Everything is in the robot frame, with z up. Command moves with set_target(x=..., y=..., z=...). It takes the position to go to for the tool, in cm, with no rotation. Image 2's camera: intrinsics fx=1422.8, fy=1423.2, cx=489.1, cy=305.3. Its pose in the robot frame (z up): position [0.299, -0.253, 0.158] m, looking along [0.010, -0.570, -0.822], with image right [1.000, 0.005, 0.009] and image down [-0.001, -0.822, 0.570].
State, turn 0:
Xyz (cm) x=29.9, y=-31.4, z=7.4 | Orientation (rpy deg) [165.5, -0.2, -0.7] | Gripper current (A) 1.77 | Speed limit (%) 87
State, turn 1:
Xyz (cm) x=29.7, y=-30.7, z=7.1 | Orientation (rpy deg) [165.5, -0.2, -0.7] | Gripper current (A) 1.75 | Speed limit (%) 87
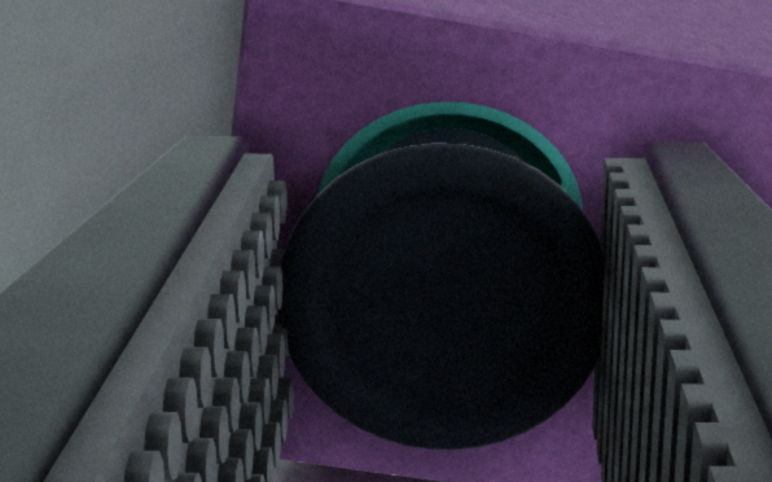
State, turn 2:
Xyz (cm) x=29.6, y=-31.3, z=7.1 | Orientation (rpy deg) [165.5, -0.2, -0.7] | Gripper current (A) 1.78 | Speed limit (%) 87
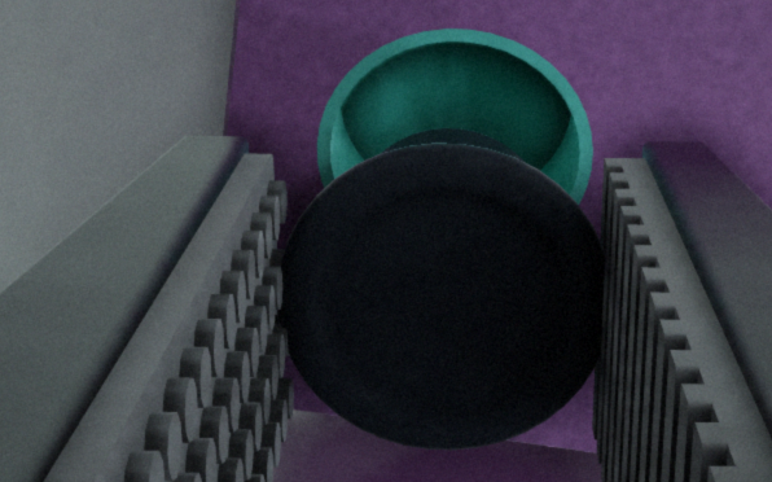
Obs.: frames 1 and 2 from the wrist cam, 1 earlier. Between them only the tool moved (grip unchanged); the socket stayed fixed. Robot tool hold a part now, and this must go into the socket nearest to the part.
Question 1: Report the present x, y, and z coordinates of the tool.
x=29.6, y=-31.3, z=7.1
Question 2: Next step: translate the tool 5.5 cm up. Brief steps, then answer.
Now at x=29.6, y=-31.3, z=7.1
Move by x=0.0, y=0.0, z=5.5
x: 29.6 + 0.0 = 29.6
y: -31.3 + 0.0 = -31.3
z: 7.1 + 5.5 = 12.6
Answer: set_target(x=29.6, y=-31.3, z=12.6)
